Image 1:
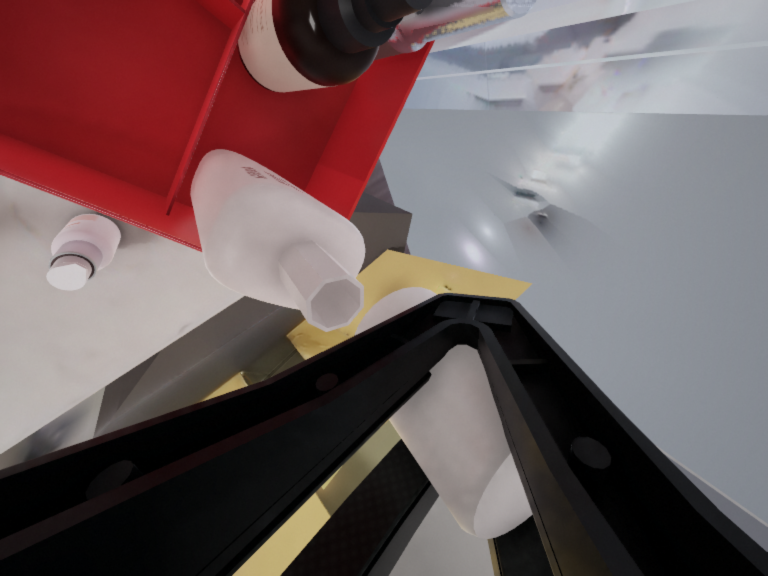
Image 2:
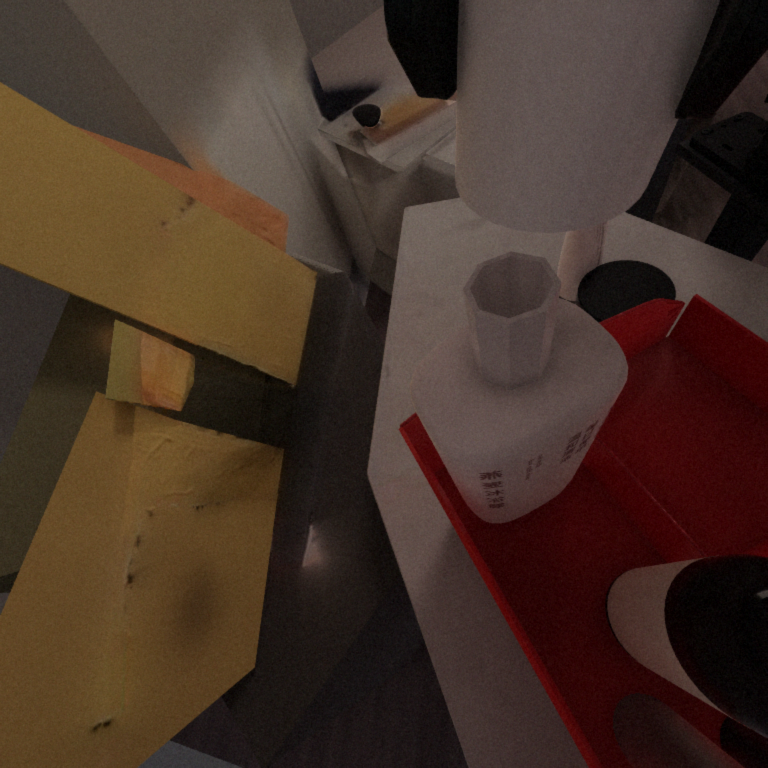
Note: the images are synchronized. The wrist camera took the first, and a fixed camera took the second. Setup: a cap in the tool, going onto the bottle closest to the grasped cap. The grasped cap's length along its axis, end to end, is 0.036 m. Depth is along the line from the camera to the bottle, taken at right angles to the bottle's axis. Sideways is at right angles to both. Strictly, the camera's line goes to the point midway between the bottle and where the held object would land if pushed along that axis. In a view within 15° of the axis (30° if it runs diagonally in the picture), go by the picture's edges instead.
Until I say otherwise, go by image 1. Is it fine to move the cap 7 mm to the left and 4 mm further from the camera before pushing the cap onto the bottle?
No. Swing the cap's tail end 7 degrees further from the camera, pivoting on its leading end. Then make that move, and slide it straight on.
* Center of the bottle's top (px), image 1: (337, 304)
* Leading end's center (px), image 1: (403, 338)
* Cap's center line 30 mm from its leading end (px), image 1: (503, 438)
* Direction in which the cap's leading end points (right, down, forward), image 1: [-0.46, -0.37, 0.81]
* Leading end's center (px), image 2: (546, 170)
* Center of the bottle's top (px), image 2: (509, 286)
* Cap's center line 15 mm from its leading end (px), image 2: (576, 37)
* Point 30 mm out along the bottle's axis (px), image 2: (509, 156)
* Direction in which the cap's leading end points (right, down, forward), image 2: [0.16, 0.48, 0.86]
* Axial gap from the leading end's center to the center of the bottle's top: 31 mm
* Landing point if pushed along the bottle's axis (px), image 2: (535, 306)
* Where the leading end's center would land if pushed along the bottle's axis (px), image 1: (347, 282)
